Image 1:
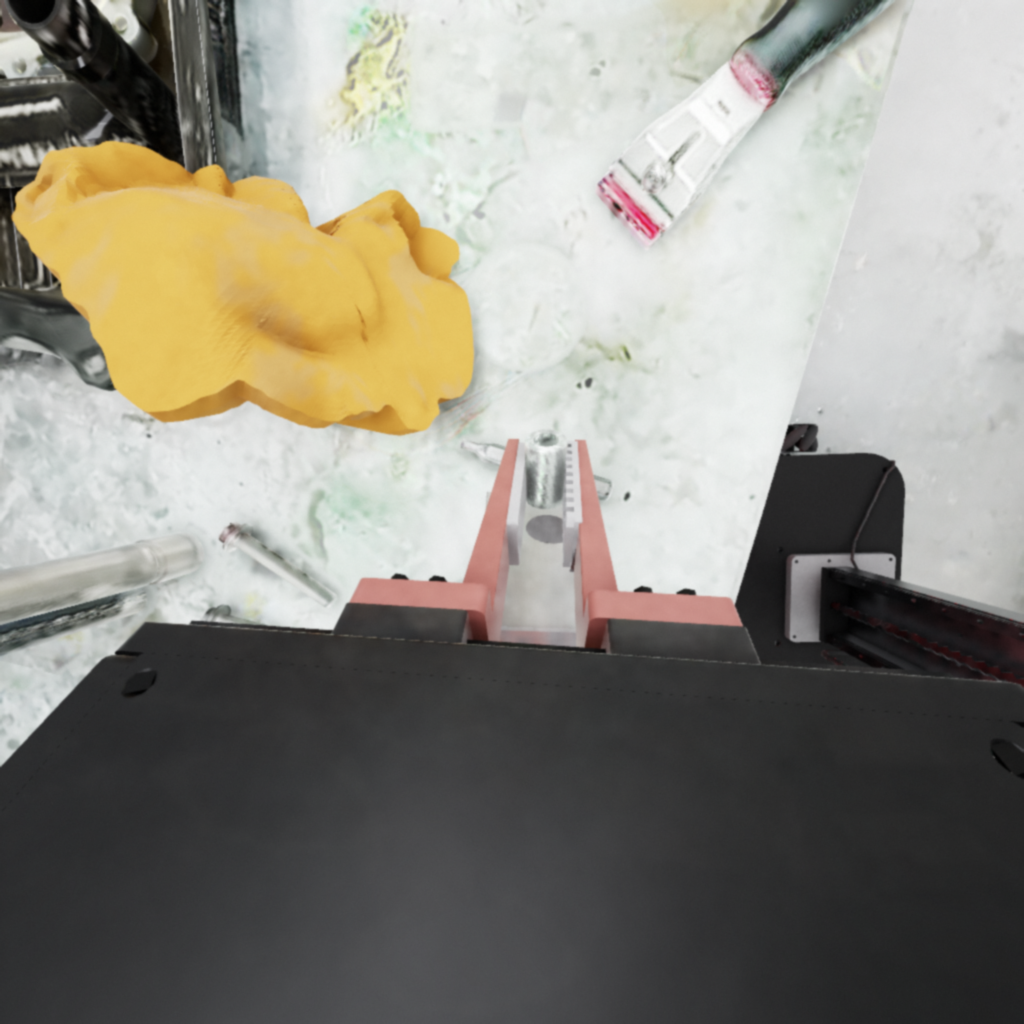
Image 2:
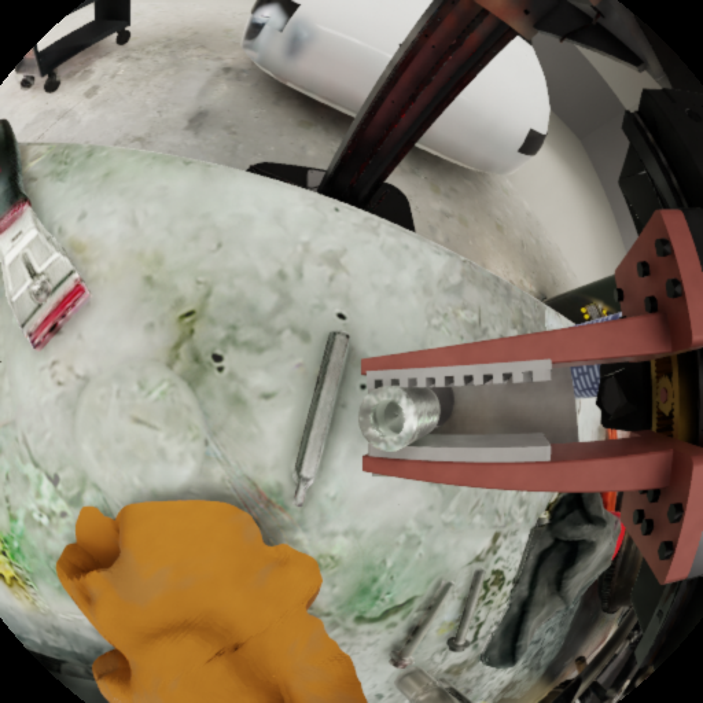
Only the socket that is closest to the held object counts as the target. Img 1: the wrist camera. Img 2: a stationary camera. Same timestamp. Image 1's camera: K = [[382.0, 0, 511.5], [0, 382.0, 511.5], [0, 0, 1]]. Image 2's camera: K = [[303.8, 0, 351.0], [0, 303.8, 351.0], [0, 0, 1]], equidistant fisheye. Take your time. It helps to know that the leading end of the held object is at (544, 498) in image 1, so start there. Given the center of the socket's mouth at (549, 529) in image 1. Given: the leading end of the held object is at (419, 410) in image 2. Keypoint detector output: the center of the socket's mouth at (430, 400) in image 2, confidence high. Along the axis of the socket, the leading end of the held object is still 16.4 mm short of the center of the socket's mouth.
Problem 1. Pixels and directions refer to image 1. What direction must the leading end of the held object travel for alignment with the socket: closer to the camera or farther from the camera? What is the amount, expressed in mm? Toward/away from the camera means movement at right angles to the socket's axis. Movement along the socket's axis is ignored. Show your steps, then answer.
Image 1: leading end at (544, 498), socket at (549, 529)
Image 2: leading end at (419, 410), socket at (430, 400)
Let g be the gap along the axis, d the offset away from image 1's camera, and s the offset to the right in image 1
s ≈ -3.4 mm
In image 1 it looks 10.8 mm out along the axis: 0.77 g + 0.63 d + 0.01 s = 10.8
In image 2 it looks 2.8 mm out along the axis: 0.35 g + 0.93 d + 0.07 s = 2.8
Solving: g = 16.5 mm, d = -2.9 mm
So: Farther, 2.9 mm

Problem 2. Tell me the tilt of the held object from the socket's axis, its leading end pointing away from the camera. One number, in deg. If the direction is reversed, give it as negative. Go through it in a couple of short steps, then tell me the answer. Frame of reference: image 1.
If it were straight, the held object would be seen about 55° from end-on
It's seen about 48° from end-on
Its rear end leans 55 - 48 = 7° closer to the camera, so its leading end points farther from the camera
So: 7

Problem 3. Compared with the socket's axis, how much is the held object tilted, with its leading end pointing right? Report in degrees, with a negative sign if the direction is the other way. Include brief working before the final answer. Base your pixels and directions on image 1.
Leading end at (544, 498)
20 mm back along its center line: (545, 453)
If it were straight, that would be at (551, 449)
The difference has a component of 5.2 px left
At about 3.04 px/mm, that's 5.2 / 3.04 = 1.7 mm
Its rear end leans asin(1.7 / 20) = 5° that way, so its leading end points right
So: 5
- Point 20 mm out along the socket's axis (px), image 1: (555, 487)
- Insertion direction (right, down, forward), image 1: [-0.06, 0.79, 0.61]
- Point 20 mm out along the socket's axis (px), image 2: (405, 397)
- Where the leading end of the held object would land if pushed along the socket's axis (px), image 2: (437, 411)
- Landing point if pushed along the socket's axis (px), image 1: (539, 532)

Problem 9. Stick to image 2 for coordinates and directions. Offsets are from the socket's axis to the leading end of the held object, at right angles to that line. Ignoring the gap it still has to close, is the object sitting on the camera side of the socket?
Yes

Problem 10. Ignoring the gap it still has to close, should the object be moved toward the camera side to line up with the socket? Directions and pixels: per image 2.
No
